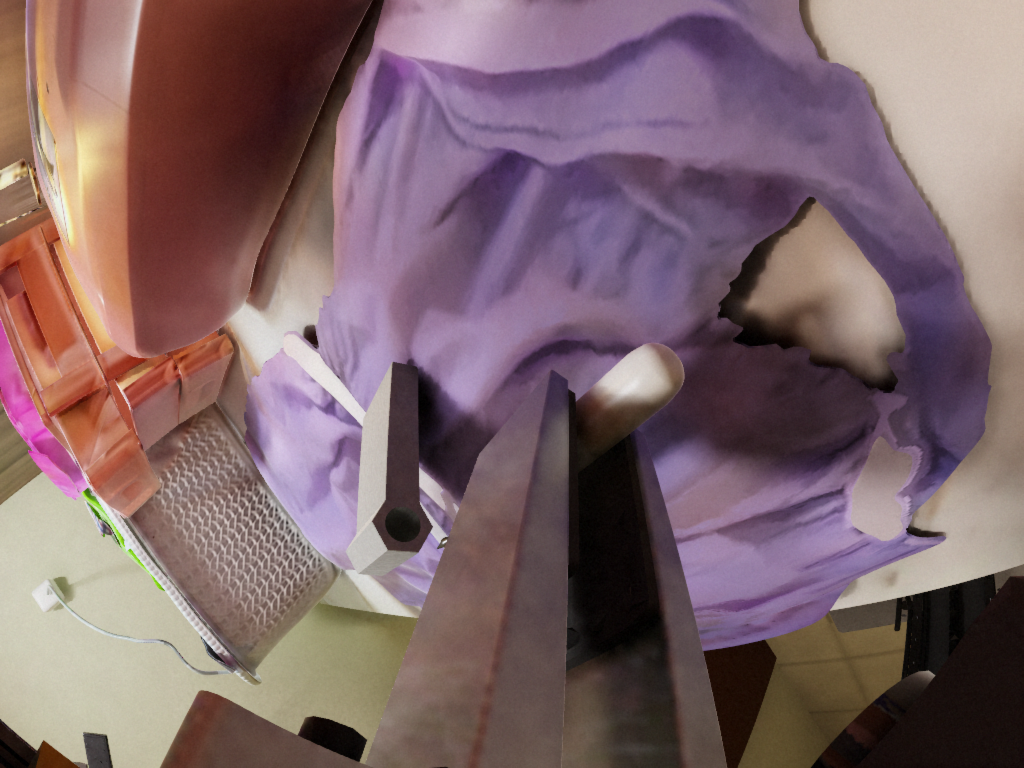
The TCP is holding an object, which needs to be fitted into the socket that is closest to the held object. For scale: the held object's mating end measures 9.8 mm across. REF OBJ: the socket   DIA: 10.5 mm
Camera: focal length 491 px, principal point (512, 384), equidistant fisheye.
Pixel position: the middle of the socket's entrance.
(403, 524)

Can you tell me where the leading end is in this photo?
(437, 548)

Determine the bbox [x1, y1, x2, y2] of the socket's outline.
[385, 506, 420, 542]

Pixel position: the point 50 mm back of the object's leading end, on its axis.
(538, 469)

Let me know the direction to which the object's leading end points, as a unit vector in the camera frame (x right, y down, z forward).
[-0.53, 0.57, 0.62]

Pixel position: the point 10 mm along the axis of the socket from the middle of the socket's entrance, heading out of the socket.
(413, 515)

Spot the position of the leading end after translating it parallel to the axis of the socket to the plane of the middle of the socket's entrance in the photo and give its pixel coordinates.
(433, 550)

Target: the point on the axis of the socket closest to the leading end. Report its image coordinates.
(405, 521)

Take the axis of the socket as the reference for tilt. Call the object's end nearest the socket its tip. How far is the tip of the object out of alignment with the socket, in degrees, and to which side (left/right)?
5 degrees, left

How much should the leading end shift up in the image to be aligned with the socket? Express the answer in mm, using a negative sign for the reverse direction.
6.3

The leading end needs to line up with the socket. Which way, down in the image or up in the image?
up

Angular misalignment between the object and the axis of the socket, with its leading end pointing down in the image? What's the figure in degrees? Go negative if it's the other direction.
7

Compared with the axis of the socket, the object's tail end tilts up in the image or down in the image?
up
